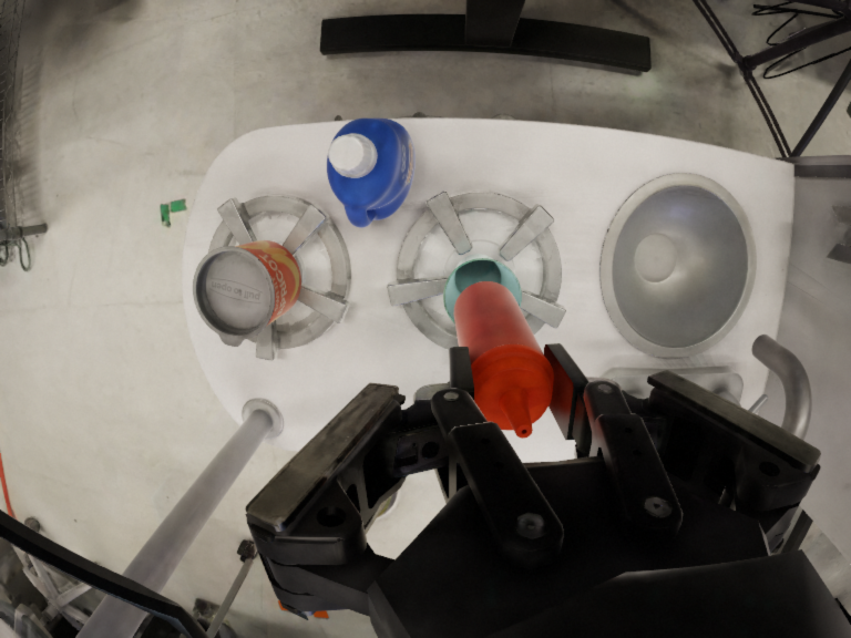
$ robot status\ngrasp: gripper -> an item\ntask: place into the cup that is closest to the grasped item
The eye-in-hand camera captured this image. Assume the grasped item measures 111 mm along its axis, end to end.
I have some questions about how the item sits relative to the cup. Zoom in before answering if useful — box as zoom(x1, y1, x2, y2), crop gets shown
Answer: zoom(310, 210, 560, 460)
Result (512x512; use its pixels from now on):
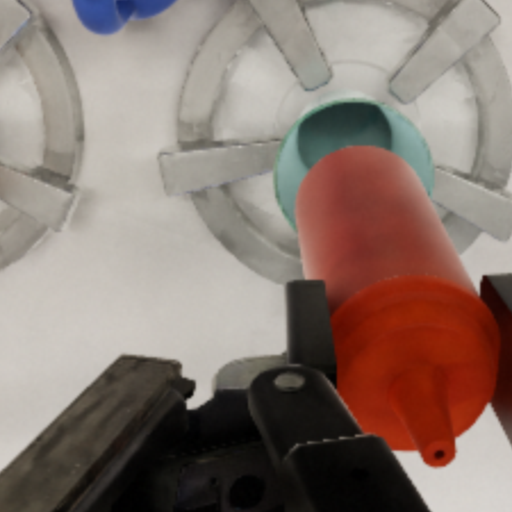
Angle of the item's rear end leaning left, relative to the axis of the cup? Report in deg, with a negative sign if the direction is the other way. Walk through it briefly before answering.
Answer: Leading end at [360, 206]
50 mm back along its center line: [386, 287]
If it were straight, that would be at [375, 265]
The difference has a component of 12.0 px right
At about 4.63 px/mm, that's 12.0 / 4.63 = 2.6 mm
Its rear end leans asin(2.6 / 50) = 3° that way, so its leading end points left
So: -3
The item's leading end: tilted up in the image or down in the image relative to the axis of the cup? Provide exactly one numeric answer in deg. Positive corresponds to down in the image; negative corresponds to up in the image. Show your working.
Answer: Leading end at [360, 206]
50 mm back along its center line: [386, 287]
If it were straight, that would be at [375, 265]
The difference has a component of 22.2 px down in the image
At about 4.42 px/mm, that's 22.2 / 4.42 = 5.0 mm
Its rear end leans asin(5.0 / 50) = 6° that way, so its leading end points up in the image
So: -6
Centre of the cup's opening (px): [354, 178]
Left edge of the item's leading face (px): [294, 206]
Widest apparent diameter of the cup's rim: 154 px
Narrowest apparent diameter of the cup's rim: 148 px
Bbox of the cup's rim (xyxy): [276, 102, 430, 251]
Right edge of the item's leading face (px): [424, 206]
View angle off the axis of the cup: 13 deg
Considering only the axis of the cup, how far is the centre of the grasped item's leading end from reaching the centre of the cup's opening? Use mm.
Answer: Can't tell exactly when looking along the axis: probably 21 to 50 mm. A side view would help.
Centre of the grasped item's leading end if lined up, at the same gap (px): [361, 206]
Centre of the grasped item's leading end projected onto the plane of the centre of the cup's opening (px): [352, 178]
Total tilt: 6 deg
